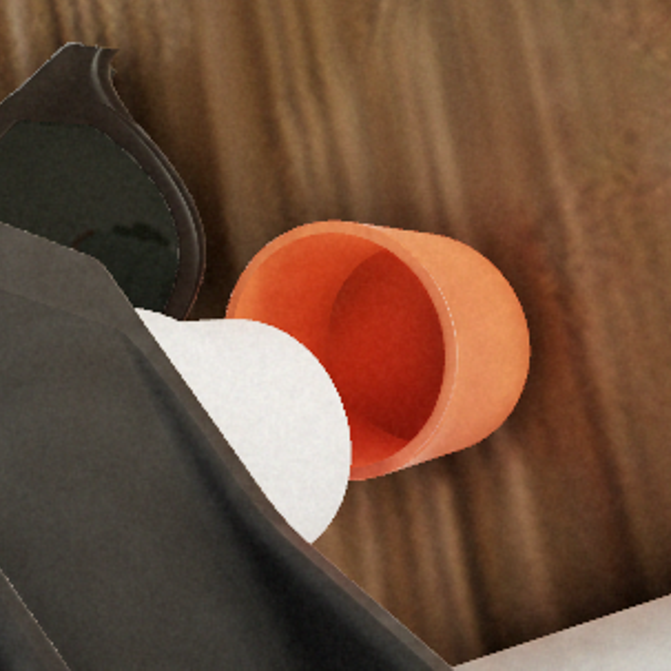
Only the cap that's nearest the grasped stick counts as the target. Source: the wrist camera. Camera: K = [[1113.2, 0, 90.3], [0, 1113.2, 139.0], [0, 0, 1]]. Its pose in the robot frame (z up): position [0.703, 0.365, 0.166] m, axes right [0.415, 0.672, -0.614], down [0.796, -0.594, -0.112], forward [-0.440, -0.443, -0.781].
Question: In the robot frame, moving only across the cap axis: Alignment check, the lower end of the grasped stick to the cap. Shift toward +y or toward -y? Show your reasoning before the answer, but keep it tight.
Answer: Move toward the bottom of the picture ≈ -7.6 mm, along [0.93, -0.38, 0.00]
Move further from the camera ≈ -7.1 mm, along [-0.38, -0.93, 0.00]
y: -7.6 × -0.38 + -7.1 × -0.93 = 9.5 mm
Answer: +y

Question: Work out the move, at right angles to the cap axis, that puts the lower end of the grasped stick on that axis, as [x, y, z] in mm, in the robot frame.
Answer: [-4.3, 9.4, 0.0]

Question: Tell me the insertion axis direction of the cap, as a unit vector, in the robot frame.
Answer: [0.00, 0.00, -1.00]

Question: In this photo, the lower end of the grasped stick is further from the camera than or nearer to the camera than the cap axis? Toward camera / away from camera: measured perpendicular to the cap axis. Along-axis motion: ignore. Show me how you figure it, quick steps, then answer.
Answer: Leading end at [240, 438], cap at [331, 348]
Gap along the axis ≈ 9.2 mm
Pushed straight in, it lands at [284, 429]
Its miss has a component of 60.8 px further from the camera
Scale that way ≈ 8.54 px/mm
Offset = 60.8 / 8.54 = 7.1 mm
Answer: Further

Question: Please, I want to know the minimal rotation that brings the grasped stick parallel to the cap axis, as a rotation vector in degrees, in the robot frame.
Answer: [1, -1, 0]

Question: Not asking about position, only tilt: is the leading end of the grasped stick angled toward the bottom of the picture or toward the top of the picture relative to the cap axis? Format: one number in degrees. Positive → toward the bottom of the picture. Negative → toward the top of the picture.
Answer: -1

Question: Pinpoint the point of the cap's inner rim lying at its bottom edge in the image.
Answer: [353, 468]

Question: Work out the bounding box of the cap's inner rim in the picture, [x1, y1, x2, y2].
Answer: [231, 232, 445, 468]

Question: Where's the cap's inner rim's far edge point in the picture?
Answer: [232, 364]

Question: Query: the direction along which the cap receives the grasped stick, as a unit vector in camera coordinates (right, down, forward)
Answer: [0.61, 0.11, 0.78]

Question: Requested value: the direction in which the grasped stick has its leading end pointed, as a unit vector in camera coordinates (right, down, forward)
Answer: [0.60, 0.10, 0.80]
